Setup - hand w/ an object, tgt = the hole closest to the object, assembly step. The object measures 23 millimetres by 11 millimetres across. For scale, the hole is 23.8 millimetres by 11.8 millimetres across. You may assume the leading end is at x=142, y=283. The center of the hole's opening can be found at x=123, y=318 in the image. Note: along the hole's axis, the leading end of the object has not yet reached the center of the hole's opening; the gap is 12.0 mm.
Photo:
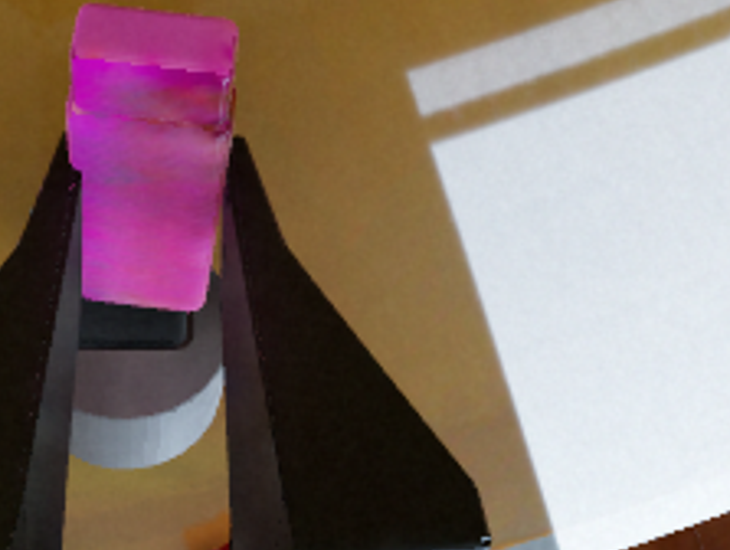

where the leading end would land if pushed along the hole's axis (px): x=141, y=310
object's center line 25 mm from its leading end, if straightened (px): x=145, y=217
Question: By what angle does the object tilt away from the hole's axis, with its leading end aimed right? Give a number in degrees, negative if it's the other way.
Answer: -0.3
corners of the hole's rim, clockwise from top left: x=61, y=290, x=185, y=291, x=187, y=346, x=59, y=346
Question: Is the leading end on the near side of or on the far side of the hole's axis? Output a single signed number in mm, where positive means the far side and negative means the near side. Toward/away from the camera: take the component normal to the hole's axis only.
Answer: +1.8
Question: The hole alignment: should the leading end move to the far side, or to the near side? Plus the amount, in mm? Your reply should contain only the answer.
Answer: 1.8 mm to the near side
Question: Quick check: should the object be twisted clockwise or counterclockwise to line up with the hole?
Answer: counterclockwise
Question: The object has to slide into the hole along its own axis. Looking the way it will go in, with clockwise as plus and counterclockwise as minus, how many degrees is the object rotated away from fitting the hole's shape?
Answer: +7.6°
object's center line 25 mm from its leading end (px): x=145, y=223
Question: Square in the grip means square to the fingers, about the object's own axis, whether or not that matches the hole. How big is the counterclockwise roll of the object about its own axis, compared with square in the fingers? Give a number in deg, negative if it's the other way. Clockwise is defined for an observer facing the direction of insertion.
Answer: -6.3
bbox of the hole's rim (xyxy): [59, 290, 187, 346]
